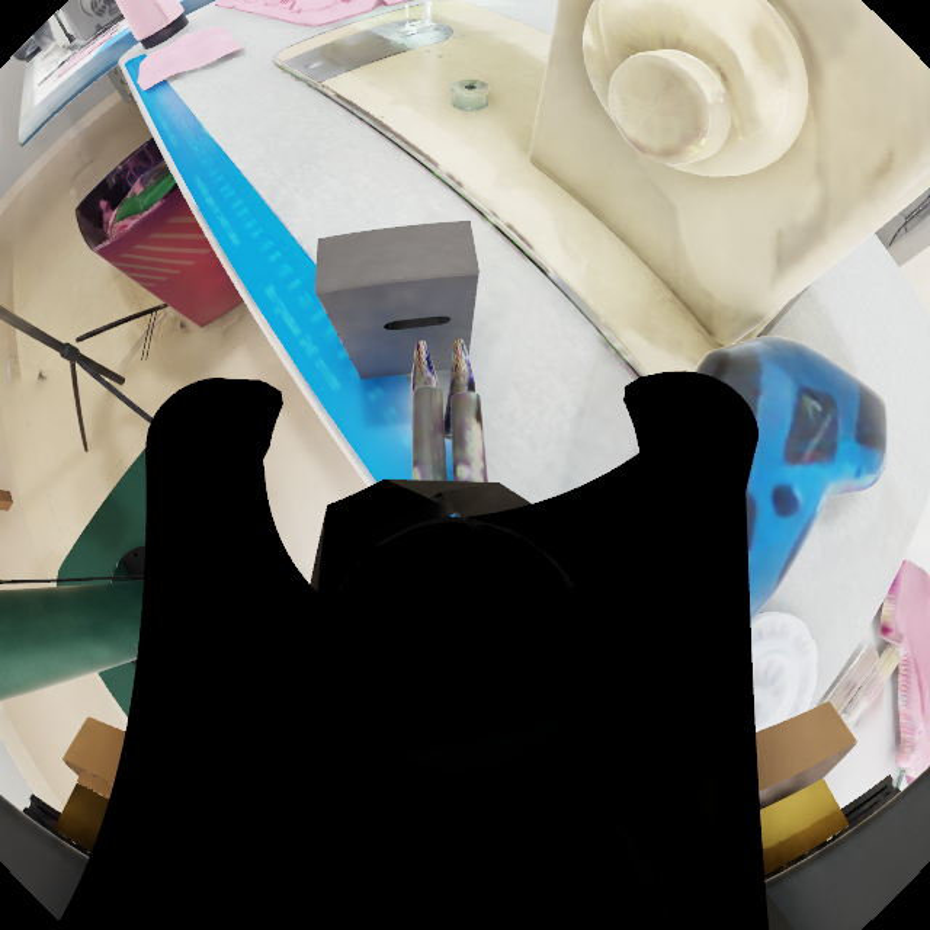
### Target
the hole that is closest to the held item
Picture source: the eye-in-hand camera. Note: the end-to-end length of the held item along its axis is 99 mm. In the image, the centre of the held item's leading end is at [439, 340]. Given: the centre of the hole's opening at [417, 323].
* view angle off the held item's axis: 53 degrees
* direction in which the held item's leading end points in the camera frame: [-0.06, -0.94, 0.33]
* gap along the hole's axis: 6.0 mm
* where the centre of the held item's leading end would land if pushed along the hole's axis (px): [437, 320]
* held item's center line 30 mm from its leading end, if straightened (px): [452, 449]
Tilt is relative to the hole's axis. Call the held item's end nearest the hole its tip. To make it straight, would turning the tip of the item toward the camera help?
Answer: Yes
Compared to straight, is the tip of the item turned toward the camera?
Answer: No
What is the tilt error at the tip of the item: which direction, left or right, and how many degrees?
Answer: Right, 4°
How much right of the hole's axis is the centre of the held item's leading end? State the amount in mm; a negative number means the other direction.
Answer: 5.6
